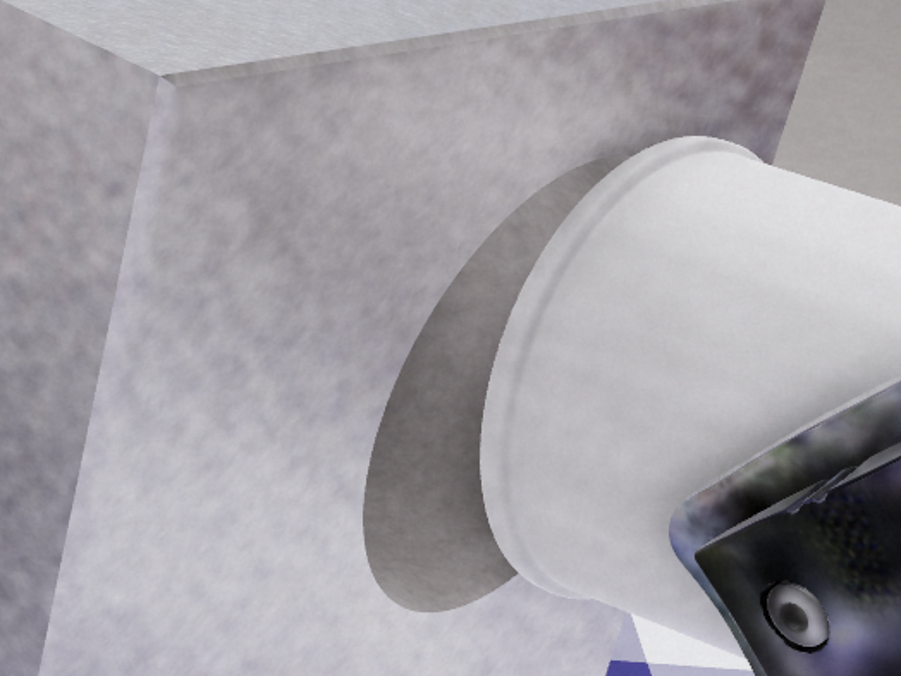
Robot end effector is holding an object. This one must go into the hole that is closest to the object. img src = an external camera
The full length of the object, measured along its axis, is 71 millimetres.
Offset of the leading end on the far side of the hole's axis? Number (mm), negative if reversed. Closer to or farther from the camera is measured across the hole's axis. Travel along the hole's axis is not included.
5.7
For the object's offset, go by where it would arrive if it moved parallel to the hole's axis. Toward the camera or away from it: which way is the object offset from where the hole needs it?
Away
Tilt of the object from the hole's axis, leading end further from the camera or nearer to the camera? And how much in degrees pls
7 degrees further
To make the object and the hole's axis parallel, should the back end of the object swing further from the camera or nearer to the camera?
Further
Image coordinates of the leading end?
(637, 366)
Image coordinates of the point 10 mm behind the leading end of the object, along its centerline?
(734, 401)
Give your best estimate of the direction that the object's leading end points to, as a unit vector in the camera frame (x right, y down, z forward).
[-0.61, -0.26, 0.75]
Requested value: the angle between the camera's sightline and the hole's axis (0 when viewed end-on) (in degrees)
64
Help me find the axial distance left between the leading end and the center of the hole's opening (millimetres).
5.2
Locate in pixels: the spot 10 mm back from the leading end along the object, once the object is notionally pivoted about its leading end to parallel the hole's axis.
(734, 414)
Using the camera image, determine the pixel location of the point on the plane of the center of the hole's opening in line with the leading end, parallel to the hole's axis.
(590, 342)
